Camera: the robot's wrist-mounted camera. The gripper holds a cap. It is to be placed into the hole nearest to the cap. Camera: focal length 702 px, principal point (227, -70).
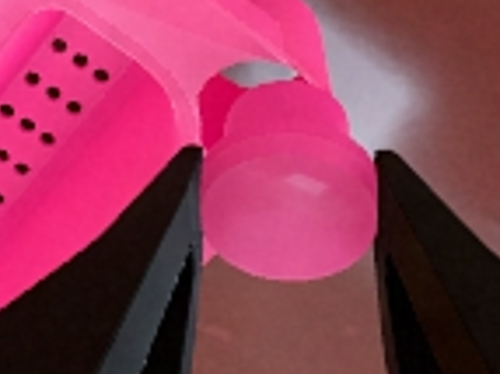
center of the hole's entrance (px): (258, 118)
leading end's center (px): (286, 129)
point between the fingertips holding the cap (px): (288, 178)
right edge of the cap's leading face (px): (349, 130)
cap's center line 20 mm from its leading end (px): (288, 221)
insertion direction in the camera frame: [0.05, -0.30, 0.95]
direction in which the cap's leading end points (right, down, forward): [0.07, -0.44, 0.89]
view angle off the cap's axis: 42°
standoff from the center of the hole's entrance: 0.3 cm
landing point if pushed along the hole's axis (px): (286, 120)
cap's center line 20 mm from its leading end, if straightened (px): (291, 205)

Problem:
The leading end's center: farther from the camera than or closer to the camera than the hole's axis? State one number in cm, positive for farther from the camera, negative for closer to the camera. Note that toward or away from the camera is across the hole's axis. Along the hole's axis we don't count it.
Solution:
0.0

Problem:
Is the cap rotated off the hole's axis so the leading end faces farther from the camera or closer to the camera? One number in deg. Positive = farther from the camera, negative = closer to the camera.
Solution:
-9

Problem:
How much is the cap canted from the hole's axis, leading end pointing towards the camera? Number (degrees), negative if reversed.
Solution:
9

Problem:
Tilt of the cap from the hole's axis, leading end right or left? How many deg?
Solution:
right, 1°
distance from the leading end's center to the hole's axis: 0.5 cm
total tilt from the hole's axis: 9°
